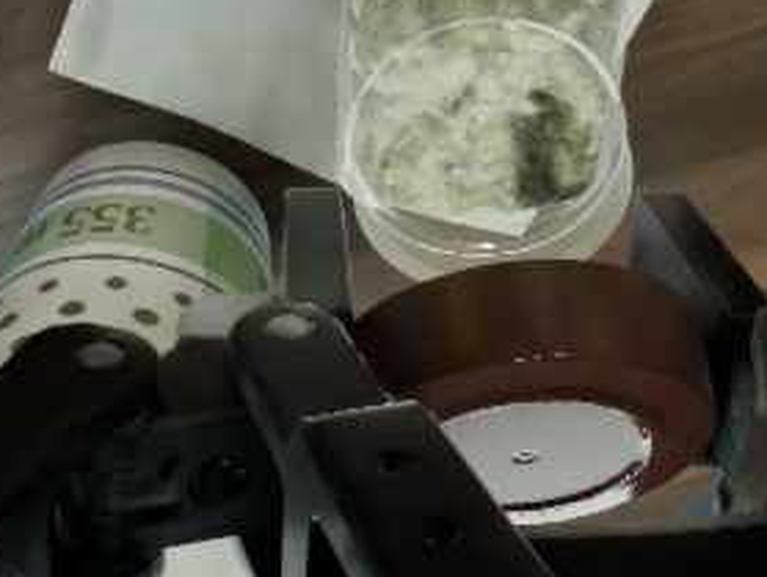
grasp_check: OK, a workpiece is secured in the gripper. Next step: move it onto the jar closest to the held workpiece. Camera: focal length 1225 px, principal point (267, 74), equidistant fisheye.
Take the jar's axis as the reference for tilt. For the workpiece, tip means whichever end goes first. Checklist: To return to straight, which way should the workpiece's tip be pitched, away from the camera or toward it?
The tip should be pitched 15° away from the camera.
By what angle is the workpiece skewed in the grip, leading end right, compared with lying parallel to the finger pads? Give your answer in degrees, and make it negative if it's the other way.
1
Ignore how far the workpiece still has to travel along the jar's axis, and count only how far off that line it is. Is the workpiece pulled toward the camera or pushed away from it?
pushed
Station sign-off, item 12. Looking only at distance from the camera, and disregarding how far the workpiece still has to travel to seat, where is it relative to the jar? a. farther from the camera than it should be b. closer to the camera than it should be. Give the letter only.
a
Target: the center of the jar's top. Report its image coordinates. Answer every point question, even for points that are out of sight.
(494, 187)
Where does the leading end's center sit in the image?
(516, 363)
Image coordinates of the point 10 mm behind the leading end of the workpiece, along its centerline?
(524, 437)
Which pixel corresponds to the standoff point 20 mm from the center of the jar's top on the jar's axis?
(509, 285)
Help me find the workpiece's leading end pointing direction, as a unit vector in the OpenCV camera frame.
[0.02, -0.72, 0.69]
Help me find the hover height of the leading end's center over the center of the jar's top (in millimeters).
26
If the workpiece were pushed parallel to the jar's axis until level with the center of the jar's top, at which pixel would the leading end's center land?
(497, 228)
